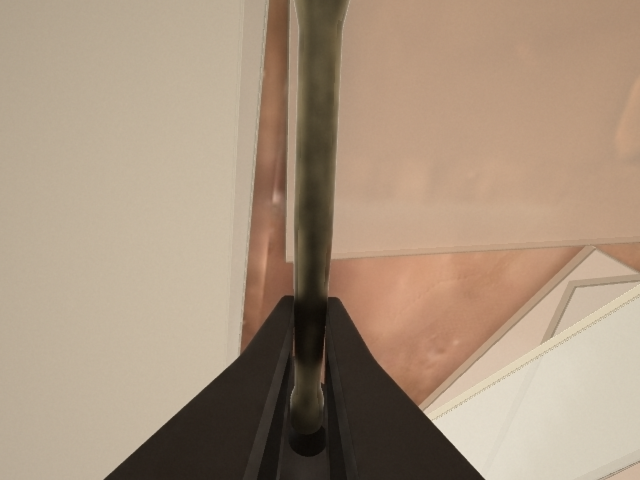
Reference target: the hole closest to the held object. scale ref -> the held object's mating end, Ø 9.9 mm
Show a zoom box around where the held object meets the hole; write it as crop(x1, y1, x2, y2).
crop(190, 320, 350, 480)
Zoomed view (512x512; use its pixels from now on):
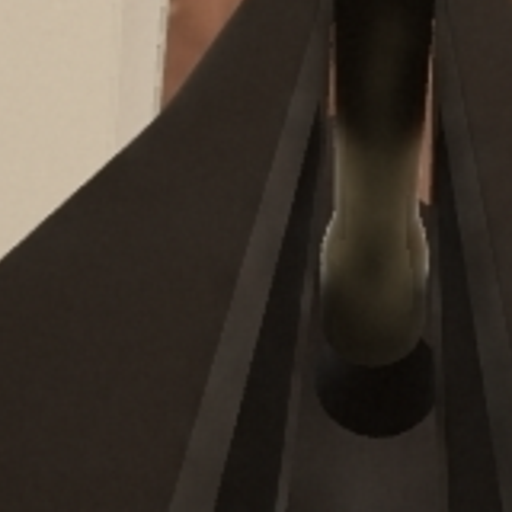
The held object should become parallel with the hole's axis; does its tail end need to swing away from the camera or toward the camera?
Toward
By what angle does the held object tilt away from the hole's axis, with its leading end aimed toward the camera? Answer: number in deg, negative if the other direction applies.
+7
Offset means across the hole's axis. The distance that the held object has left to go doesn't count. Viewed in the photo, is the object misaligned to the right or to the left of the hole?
Left
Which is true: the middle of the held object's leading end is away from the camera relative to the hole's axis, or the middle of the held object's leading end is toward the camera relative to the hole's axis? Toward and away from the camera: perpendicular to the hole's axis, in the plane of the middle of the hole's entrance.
Away
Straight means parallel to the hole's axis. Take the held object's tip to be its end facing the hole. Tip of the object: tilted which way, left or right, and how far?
2° to the right
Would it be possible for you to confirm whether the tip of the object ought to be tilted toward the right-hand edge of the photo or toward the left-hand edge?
It ought to be tilted toward the left-hand edge.
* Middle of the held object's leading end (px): (372, 327)
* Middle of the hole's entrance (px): (377, 376)
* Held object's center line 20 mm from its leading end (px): (378, 161)
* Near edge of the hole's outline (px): (372, 437)
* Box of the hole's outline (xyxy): [314, 320, 440, 438]
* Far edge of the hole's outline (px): (382, 320)
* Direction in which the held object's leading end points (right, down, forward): [-0.04, 0.93, 0.37]
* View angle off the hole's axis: 34 degrees
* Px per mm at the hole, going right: 10.3
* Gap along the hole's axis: 5.0 mm
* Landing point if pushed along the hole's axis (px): (369, 360)
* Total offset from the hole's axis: 1.9 mm
